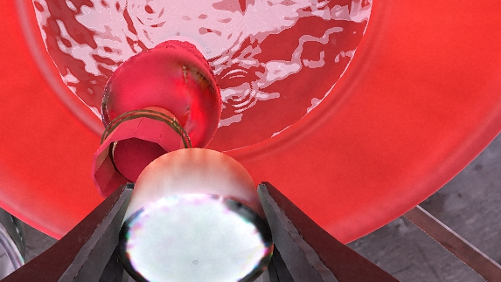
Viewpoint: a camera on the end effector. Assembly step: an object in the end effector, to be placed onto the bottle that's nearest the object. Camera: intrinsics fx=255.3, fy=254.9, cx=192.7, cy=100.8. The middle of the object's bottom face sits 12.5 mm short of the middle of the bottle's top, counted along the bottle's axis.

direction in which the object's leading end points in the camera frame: [0.00, -0.40, 0.92]
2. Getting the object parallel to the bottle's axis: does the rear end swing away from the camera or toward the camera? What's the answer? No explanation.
toward
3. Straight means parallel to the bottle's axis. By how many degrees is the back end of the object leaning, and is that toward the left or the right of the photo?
3°, toward the right.
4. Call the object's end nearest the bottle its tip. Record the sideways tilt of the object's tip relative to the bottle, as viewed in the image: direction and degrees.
Left, 3°
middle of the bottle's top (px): (137, 176)
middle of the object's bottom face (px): (194, 197)
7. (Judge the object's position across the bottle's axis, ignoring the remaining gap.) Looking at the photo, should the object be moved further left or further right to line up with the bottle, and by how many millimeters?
Further left, 24 mm
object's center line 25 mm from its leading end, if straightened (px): (192, 258)
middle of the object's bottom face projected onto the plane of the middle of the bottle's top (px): (195, 177)
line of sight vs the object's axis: 44 degrees
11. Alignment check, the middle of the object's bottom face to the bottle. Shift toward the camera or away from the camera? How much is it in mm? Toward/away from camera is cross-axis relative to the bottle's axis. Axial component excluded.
away, 6 mm
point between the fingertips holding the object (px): (195, 196)
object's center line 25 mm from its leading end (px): (194, 263)
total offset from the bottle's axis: 25 mm
